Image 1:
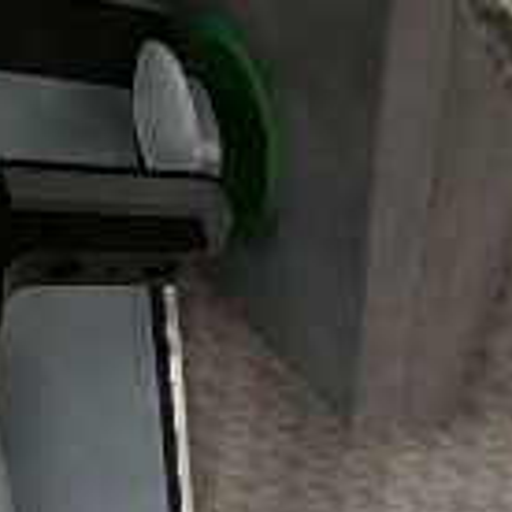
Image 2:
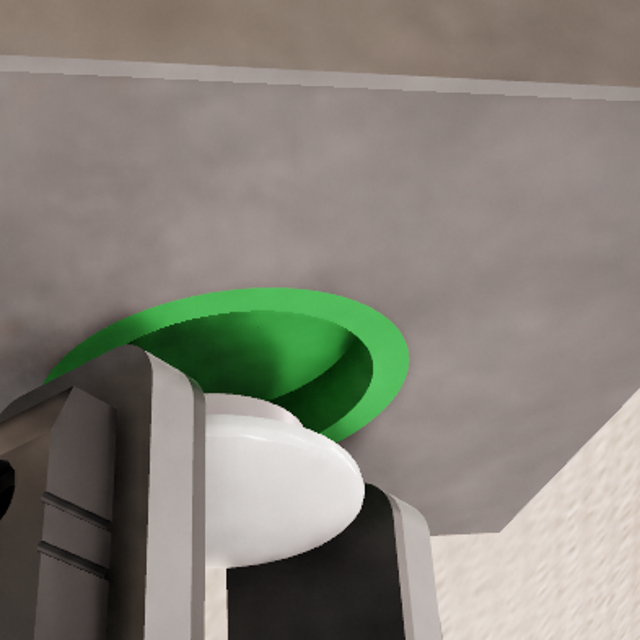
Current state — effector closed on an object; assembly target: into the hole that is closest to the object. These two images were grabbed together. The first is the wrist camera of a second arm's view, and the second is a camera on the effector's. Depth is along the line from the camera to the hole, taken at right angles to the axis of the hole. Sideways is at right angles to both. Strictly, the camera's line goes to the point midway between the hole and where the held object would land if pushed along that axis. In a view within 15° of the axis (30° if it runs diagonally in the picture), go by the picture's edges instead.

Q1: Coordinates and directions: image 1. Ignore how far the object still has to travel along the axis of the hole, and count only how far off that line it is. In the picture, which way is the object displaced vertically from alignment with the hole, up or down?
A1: Down
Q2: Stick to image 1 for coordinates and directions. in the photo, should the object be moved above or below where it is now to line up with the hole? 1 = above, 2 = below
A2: 1
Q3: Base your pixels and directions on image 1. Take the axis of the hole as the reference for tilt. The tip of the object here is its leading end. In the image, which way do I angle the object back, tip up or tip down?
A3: Tip up
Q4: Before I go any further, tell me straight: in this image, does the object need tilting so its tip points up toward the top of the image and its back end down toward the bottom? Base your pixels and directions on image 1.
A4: Yes
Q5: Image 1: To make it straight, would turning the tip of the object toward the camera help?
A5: No
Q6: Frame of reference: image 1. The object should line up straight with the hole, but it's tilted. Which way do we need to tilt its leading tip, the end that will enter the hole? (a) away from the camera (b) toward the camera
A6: a
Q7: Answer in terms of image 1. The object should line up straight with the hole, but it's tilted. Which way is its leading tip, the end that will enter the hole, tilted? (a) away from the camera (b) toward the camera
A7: b
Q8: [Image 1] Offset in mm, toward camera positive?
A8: -2 mm
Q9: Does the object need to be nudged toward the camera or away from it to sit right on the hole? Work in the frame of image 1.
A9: Toward it
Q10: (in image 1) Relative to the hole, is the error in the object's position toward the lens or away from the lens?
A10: Away from the lens
